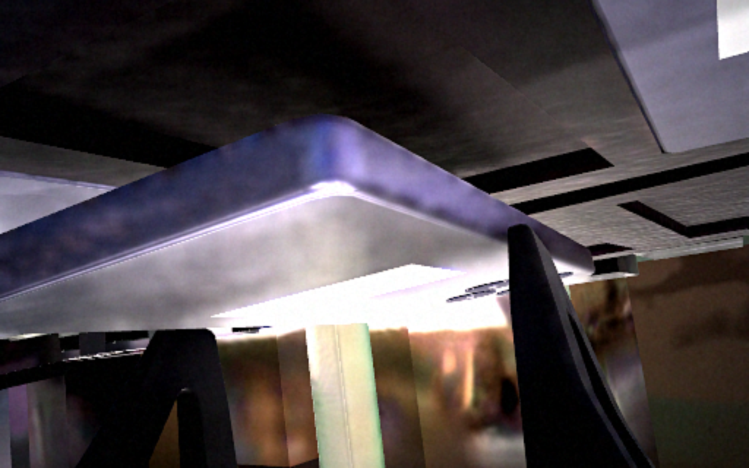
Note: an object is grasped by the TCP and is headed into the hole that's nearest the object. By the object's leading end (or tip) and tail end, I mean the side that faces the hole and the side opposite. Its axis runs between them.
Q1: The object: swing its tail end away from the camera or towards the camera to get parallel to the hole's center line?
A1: Away
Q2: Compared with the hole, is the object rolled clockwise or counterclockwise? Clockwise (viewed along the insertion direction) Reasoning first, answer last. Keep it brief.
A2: Across its leading end, its midline runs from [234, 294] to [530, 213]
Matched to the hole, that would run from [242, 294] to [526, 211]
So it's rolled about 4° clockwise
Answer: Clockwise
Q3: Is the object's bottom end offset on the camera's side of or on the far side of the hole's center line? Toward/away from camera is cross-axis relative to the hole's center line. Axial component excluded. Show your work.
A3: Leading end at [367, 257], hole at [383, 151]
Gap along the axis ≈ 25.2 mm
Pushed straight in, it lands at [353, 149]
Its miss has a component of 5.4 px towards the camera
Scale that way ≈ 1.16 px/mm
Offset = 5.4 / 1.16 = 4.7 mm
Answer: Camera's side
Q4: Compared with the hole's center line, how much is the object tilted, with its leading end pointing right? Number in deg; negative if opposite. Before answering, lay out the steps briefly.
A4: Leading end at [367, 257]
10 mm back along its center line: [375, 301]
If it were straight, that would be at [372, 302]
The difference has a component of 2.8 px right
At about 4.52 px/mm, that's 2.8 / 4.52 = 0.6 mm
Its tail end leans asin(0.6 / 10) = 3° that way, so its leading end points left
Answer: -3
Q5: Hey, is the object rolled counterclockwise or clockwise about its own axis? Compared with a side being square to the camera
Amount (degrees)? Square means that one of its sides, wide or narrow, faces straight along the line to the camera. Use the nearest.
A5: 26° counterclockwise
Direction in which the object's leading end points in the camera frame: [-0.18, -0.96, 0.20]
